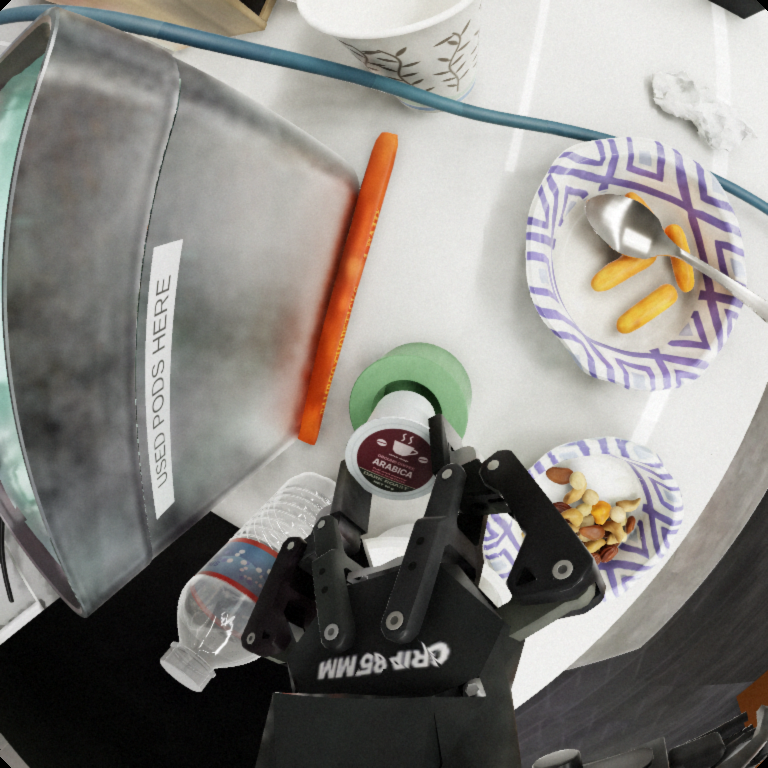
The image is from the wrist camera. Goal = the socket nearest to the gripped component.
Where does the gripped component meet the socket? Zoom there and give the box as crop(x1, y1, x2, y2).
crop(320, 320, 470, 470)
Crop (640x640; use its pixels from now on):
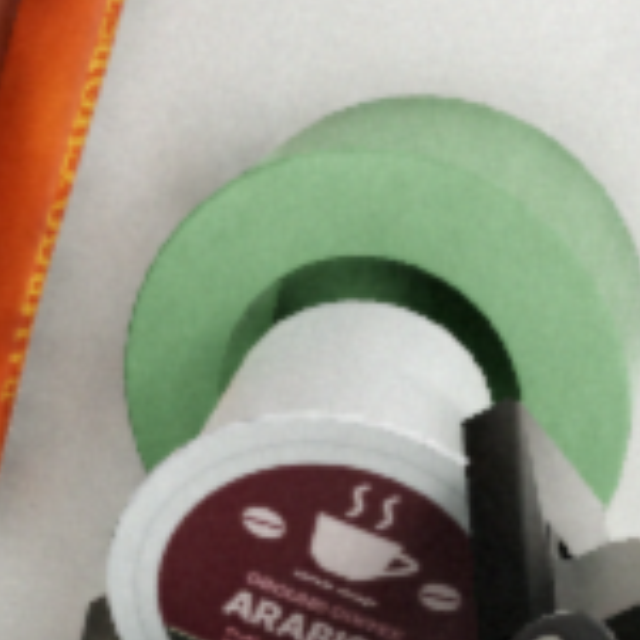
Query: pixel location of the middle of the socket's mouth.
[367, 405]
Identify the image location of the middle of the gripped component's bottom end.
[362, 415]
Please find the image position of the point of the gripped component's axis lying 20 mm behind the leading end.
[347, 493]
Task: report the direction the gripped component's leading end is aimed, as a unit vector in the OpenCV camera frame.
[0.14, -0.41, 0.90]
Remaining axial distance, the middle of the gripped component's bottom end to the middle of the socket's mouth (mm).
4 mm
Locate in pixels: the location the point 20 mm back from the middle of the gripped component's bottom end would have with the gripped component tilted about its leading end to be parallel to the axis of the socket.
[325, 472]
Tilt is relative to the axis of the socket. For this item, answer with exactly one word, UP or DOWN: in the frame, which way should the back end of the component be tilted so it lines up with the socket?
UP
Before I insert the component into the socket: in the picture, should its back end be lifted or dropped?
Lifted
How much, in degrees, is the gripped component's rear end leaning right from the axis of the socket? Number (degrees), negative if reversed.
8
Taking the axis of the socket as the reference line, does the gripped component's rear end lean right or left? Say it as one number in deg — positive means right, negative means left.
8
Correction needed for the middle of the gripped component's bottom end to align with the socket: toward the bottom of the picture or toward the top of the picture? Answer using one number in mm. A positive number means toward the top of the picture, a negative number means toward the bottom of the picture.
0
